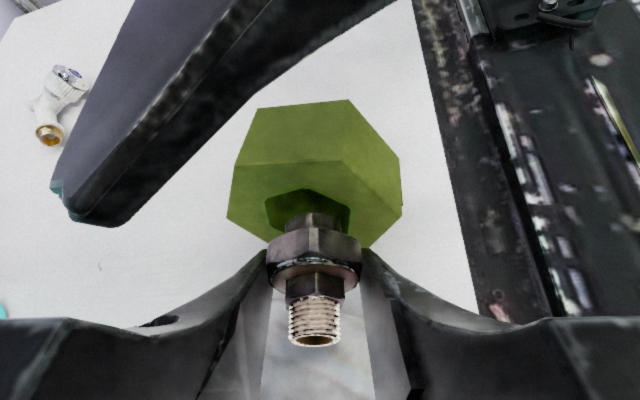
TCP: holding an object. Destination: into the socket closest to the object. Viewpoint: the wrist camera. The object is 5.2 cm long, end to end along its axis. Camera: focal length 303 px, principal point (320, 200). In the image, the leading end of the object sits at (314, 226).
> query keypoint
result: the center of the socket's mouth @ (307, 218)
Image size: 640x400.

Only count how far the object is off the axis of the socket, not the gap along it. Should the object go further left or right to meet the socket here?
left
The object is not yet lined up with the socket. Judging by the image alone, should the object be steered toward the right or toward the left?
Toward the left
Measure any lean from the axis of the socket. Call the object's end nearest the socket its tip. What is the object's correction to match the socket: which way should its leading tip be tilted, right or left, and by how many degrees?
Right, 8 degrees
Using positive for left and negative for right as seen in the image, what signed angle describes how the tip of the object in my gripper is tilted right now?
8°
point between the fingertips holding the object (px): (314, 246)
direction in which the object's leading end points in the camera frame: [-0.01, -0.79, 0.62]
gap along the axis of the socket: 4.6 mm
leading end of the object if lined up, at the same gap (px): (306, 226)
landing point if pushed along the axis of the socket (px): (315, 218)
